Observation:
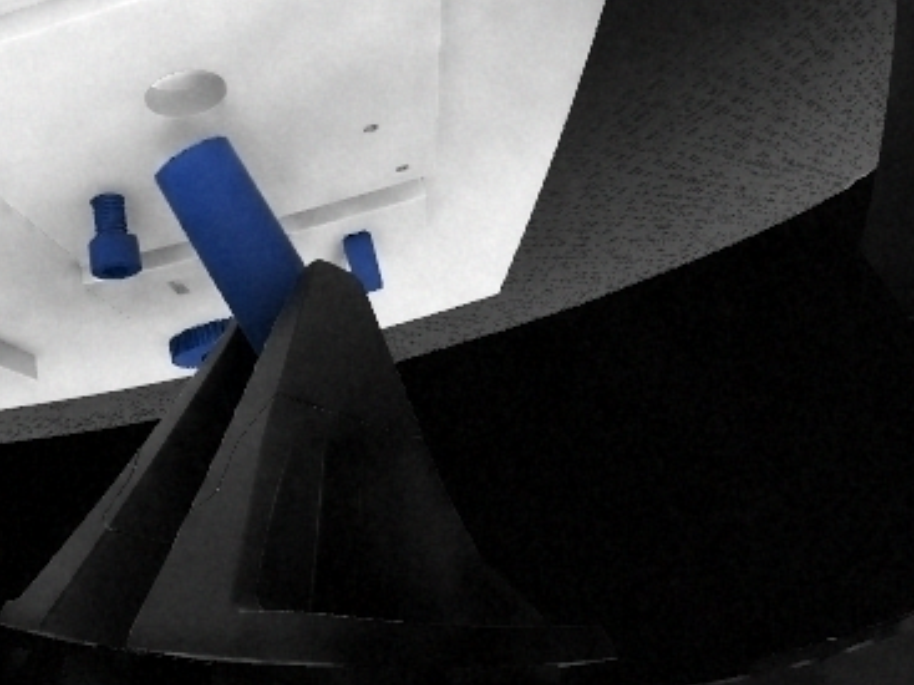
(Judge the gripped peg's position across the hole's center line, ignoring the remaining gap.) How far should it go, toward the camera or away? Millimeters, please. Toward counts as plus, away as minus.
-5.9 mm

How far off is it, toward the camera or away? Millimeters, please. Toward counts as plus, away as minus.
+5.9 mm

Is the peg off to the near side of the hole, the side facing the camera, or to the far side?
near

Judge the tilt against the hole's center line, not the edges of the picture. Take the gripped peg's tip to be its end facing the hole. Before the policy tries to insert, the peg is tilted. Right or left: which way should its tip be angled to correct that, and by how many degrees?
Right, 19 degrees

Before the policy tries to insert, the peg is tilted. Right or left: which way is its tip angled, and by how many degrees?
Left, 19 degrees

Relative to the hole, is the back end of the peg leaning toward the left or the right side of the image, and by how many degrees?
Toward the right side, 19 degrees

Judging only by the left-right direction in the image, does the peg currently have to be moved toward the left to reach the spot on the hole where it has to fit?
No

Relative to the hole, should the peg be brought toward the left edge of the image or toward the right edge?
It should be brought toward the right edge.

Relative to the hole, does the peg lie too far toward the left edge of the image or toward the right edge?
It lies too far toward the left edge.

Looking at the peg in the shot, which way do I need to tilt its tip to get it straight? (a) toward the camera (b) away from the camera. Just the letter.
b
